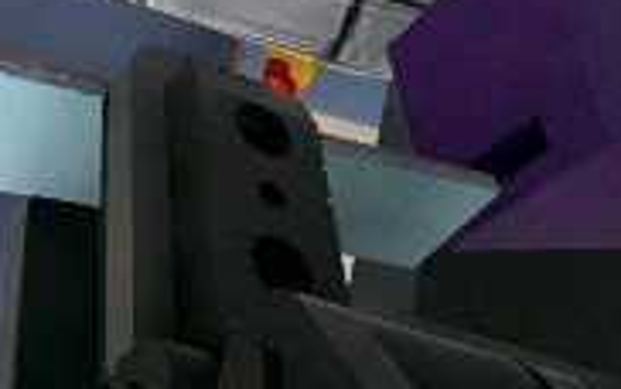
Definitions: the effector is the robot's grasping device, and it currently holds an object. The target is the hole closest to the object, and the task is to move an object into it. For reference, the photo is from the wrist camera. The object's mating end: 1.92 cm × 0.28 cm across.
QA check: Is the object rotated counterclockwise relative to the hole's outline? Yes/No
Yes
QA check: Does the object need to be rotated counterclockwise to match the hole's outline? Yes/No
No
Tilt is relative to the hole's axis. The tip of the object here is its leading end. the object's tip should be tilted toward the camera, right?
yes
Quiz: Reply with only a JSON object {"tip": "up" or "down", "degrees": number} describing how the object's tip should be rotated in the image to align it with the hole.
{"tip": "up", "degrees": 10}
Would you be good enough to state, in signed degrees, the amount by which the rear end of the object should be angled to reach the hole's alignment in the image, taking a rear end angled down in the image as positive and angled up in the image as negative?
+10°
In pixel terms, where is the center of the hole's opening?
(497, 163)
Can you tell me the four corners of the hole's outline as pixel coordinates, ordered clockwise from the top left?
(449, 177), (538, 113), (551, 149), (459, 210)
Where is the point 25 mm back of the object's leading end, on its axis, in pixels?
(303, 190)
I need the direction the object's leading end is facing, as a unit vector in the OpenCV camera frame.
[0.87, 0.26, 0.43]
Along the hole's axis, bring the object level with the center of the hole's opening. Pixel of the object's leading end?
(504, 223)
